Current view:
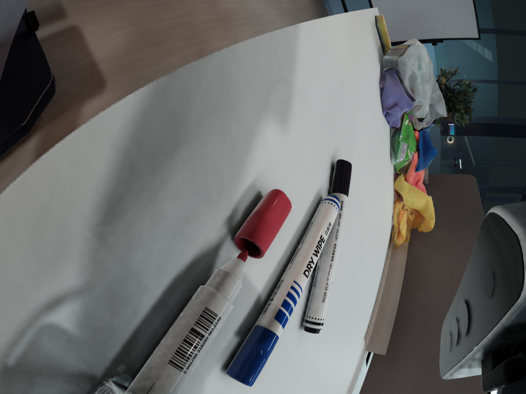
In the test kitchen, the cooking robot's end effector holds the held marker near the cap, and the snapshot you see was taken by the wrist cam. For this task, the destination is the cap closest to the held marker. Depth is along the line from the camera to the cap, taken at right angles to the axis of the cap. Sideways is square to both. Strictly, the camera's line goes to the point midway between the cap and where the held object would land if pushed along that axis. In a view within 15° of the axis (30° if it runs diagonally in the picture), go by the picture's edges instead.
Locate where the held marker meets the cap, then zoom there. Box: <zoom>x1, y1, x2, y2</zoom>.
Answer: <zoom>190, 190, 300, 300</zoom>
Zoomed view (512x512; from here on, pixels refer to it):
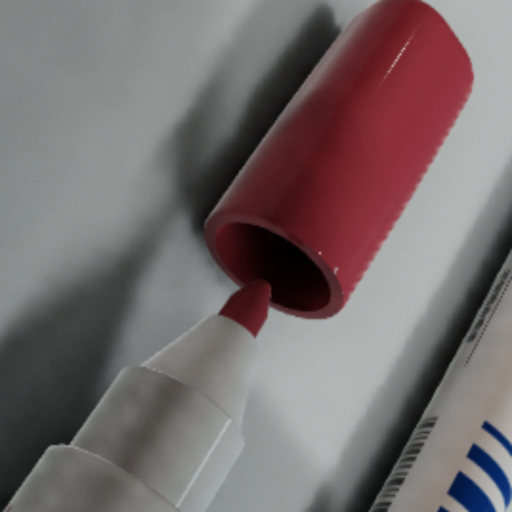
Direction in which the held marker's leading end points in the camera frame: [0.45, -0.64, 0.62]
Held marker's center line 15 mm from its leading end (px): (178, 415)
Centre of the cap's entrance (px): (272, 268)
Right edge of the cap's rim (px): (327, 304)
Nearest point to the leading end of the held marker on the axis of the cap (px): (256, 291)
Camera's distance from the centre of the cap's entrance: 11.1 cm
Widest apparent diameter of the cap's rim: 132 px
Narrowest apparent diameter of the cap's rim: 62 px
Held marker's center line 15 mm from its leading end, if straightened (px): (176, 413)
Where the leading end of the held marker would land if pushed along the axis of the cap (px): (280, 258)
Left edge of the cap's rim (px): (216, 231)
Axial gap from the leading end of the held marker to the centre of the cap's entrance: 2.9 mm
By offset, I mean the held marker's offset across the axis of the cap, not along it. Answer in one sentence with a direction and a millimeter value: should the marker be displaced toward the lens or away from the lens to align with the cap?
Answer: It should be displaced 2.5 mm away from the lens.
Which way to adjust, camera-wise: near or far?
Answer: Far.
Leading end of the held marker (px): (265, 281)
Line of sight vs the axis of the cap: 62°
